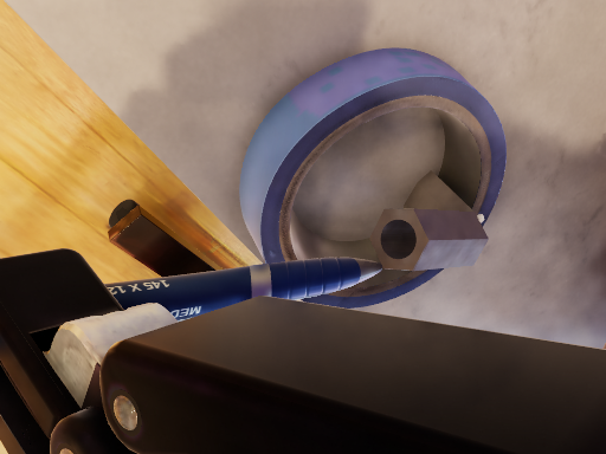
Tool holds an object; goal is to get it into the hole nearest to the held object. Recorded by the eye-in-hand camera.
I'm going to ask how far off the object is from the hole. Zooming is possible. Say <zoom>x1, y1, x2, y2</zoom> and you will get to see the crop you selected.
<zoom>280, 190, 470, 380</zoom>
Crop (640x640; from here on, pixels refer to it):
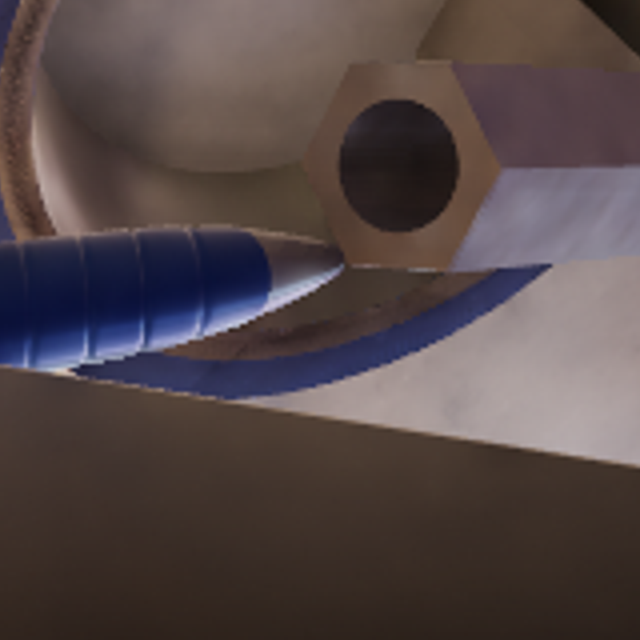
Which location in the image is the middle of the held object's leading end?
(333, 259)
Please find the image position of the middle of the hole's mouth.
(397, 165)
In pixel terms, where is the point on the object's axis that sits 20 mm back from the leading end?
(189, 282)
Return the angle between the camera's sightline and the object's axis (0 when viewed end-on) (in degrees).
39
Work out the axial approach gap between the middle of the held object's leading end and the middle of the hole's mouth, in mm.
2.7
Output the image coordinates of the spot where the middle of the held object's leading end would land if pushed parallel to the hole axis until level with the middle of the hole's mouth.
(349, 258)
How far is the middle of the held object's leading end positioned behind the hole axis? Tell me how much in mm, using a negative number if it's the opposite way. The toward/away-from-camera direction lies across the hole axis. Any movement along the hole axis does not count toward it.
+5.9
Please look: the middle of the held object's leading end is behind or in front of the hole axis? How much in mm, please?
5.9 mm behind
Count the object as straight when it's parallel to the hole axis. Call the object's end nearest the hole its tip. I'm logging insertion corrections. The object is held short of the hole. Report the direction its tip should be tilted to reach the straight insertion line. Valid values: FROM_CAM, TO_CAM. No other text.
FROM_CAM
